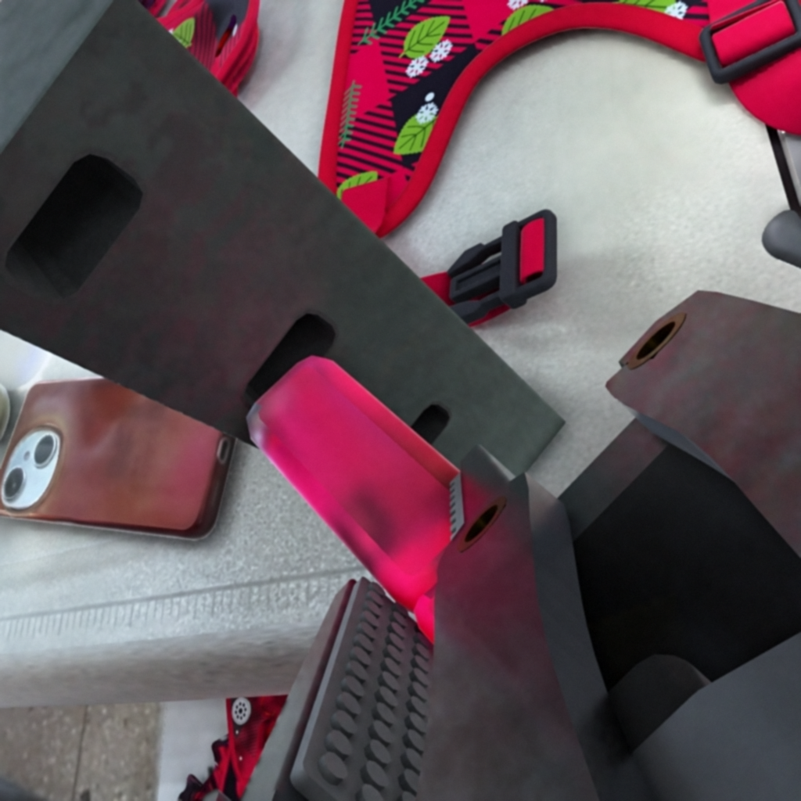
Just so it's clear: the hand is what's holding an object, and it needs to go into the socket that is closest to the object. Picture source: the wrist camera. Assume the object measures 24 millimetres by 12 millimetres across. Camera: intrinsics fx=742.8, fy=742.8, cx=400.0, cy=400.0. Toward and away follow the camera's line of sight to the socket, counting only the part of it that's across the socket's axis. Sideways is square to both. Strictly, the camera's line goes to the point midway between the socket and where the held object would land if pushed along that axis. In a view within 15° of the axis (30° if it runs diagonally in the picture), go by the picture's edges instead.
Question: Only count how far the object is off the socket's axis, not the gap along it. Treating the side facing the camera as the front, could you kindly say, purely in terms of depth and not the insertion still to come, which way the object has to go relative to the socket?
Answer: Toward the back
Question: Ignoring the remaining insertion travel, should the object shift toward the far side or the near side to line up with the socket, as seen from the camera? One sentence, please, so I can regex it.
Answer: It should shift toward the far side.
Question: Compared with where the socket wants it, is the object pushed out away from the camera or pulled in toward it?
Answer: Pulled in
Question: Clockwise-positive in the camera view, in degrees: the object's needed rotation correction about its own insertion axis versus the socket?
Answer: -13°
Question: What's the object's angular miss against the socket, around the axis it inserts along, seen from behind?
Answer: 13 degrees clockwise
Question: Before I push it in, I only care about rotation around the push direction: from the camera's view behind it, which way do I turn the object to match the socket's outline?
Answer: Counterclockwise
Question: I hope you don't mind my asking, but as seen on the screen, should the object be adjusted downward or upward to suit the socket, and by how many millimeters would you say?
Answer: Upward, 5.4 mm
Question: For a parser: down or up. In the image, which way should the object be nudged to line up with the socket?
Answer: up
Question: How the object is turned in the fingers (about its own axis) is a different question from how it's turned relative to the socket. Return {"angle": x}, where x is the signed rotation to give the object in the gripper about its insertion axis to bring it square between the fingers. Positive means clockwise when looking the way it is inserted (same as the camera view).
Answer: {"angle": -14}
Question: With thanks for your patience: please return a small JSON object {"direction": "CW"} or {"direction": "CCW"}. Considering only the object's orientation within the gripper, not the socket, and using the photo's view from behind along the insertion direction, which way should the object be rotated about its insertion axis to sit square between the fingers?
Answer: {"direction": "CCW"}
